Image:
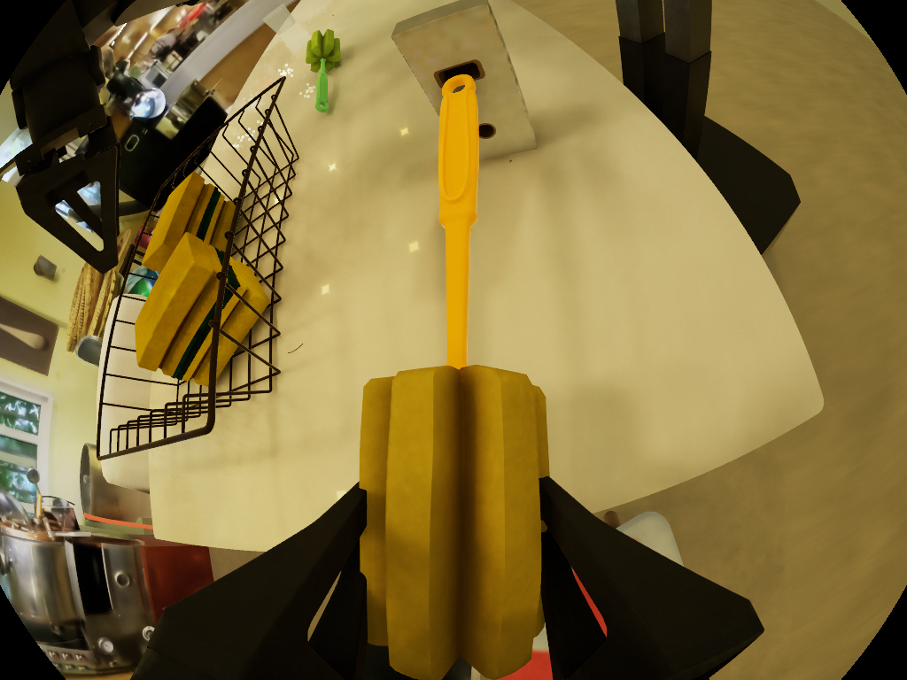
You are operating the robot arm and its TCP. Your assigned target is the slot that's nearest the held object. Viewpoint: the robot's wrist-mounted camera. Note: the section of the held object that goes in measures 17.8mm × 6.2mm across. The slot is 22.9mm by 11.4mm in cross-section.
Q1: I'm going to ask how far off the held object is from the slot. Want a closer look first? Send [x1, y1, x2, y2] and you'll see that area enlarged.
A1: [400, 40, 510, 150]
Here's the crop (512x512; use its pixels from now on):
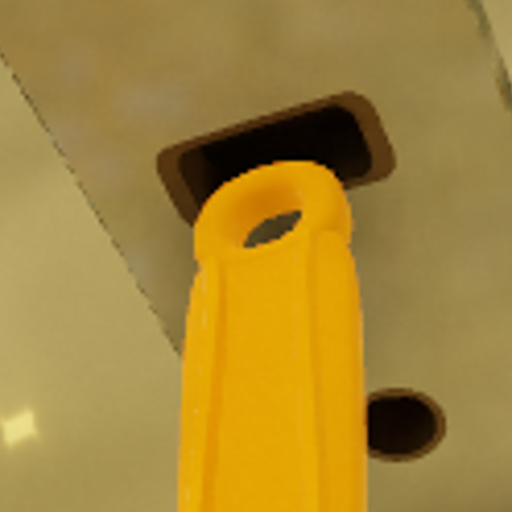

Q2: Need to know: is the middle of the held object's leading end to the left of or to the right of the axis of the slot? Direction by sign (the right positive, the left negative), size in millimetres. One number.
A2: -0.3

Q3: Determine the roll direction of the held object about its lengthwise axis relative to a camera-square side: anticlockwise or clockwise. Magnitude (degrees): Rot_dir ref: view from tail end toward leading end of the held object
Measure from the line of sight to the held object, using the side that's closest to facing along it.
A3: 22° anticlockwise

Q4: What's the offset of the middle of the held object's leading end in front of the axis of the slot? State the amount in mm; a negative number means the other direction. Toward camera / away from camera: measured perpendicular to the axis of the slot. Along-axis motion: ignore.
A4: 2.0

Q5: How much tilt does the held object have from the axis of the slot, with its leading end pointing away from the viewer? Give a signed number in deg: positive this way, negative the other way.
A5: 0
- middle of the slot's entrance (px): [275, 162]
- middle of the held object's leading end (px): [272, 181]
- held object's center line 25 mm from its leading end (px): [271, 288]
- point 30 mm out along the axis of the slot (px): [272, 284]
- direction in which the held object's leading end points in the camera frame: [0.01, -0.95, 0.31]
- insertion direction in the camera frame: [0.02, -0.95, 0.32]
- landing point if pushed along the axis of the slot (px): [273, 148]
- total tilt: 0°
